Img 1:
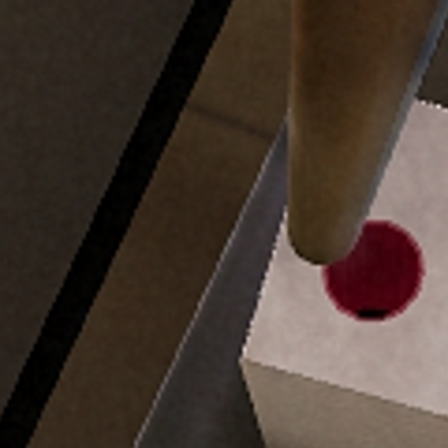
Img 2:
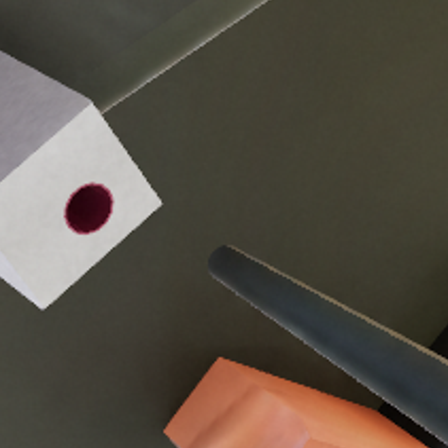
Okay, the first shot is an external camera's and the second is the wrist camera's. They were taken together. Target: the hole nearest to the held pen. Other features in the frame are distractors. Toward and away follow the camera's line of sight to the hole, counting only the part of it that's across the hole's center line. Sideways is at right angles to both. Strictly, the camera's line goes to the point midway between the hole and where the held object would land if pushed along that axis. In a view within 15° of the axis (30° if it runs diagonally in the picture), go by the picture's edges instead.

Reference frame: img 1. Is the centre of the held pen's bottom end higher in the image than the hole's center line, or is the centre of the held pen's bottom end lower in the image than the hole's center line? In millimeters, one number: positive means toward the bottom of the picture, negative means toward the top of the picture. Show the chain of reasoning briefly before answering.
Leading end at (322, 233), hole at (373, 270)
Gap along the axis ≈ 23.6 mm
Pushed straight in, it lands at (328, 320)
Its miss has a component of 48.6 px toward the bottom of the picture
Scale that way ≈ 15.23 px/mm
Offset = 48.6 / 15.23 = 3.2 mm
=> 3.2
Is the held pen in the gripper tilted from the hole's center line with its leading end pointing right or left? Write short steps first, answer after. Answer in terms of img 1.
Leading end at (322, 233)
30 mm back along its center line: (359, 49)
If it were straight, that would be at (309, 52)
The difference has a component of 49.9 px right
At about 25.5 px/mm, that's 49.9 / 25.5 = 2.0 mm
Its back end leans asin(2.0 / 30) = 4° that way, so its leading end points left
=> left
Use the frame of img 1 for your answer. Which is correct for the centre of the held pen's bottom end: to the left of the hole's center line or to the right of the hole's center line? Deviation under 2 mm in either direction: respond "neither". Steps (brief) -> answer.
Leading end at (322, 233), hole at (373, 270)
Gap along the axis ≈ 23.6 mm
Pushed straight in, it lands at (328, 320)
Its miss has a component of 45.6 px left
Scale that way ≈ 15.72 px/mm
Offset = 45.6 / 15.72 = 2.9 mm
=> left
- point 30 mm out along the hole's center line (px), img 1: (376, 139)
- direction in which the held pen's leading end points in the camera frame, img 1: [0.08, 0.18, 0.98]
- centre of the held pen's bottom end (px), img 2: (219, 259)
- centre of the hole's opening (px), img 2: (89, 208)
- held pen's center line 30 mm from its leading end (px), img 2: (363, 348)
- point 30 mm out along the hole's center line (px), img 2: (215, 291)
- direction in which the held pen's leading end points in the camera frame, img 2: [-0.40, -0.21, 0.89]
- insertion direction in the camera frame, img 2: [-0.45, -0.24, 0.86]
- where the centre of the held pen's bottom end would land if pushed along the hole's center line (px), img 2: (120, 198)
